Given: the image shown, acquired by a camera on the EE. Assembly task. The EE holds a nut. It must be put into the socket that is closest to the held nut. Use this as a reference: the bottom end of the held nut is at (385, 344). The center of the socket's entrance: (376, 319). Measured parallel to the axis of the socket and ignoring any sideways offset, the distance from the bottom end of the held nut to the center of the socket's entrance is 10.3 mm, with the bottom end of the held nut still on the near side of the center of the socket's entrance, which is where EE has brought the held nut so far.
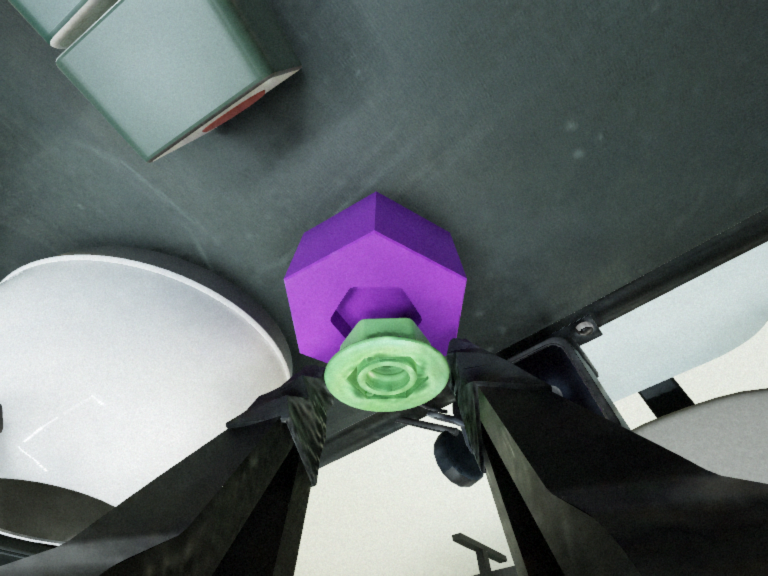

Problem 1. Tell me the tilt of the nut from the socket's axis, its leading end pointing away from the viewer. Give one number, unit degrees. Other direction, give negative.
-5
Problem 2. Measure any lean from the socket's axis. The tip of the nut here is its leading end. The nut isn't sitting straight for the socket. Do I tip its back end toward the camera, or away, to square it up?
Toward
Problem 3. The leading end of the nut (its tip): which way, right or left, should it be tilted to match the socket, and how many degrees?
Right, 2°
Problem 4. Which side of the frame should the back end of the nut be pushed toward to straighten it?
Left
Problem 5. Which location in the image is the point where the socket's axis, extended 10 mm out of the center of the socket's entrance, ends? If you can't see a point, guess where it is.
(375, 341)
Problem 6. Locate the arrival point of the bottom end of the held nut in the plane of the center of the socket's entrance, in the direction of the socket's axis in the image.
(385, 321)
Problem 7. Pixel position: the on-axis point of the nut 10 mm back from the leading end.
(386, 372)
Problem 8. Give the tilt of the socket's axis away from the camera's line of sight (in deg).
41°
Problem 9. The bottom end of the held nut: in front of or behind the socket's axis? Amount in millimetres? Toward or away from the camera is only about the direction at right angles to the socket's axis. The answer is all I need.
Behind, 1 mm
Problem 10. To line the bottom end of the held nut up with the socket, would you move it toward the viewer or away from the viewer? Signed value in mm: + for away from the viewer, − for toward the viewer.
-1
